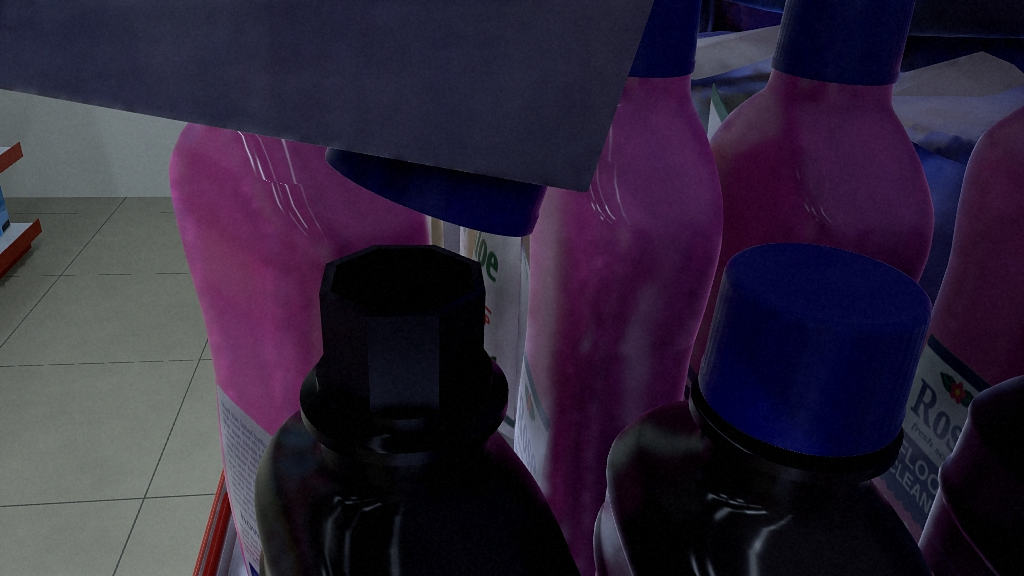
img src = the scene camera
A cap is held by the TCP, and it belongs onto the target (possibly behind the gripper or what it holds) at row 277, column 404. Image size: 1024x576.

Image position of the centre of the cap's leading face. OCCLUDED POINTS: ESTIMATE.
(431, 193)
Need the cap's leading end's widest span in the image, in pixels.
221
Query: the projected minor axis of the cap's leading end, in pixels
41
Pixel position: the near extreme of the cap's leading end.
(439, 220)
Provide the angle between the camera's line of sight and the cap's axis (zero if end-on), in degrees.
79
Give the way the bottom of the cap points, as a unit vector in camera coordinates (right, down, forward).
[-0.36, 0.90, 0.26]
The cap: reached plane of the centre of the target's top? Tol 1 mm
no
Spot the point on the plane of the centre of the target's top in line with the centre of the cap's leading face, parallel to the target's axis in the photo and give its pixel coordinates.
(431, 272)
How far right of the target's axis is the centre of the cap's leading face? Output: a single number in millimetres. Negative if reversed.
3.6
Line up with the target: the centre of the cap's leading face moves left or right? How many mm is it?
3.6 mm left
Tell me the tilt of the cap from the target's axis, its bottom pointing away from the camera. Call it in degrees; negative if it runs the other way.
-9
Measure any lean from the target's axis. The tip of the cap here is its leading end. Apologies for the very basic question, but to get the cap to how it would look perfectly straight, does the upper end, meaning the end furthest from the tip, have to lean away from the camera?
No
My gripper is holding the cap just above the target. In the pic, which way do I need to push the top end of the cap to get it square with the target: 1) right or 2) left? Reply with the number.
2
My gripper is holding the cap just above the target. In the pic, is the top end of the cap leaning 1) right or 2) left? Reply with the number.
1
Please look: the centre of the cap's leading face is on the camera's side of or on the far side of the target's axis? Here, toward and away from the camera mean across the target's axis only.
far side
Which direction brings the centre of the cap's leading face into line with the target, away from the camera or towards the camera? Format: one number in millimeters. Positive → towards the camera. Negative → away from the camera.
1.5
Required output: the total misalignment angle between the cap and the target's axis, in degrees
21
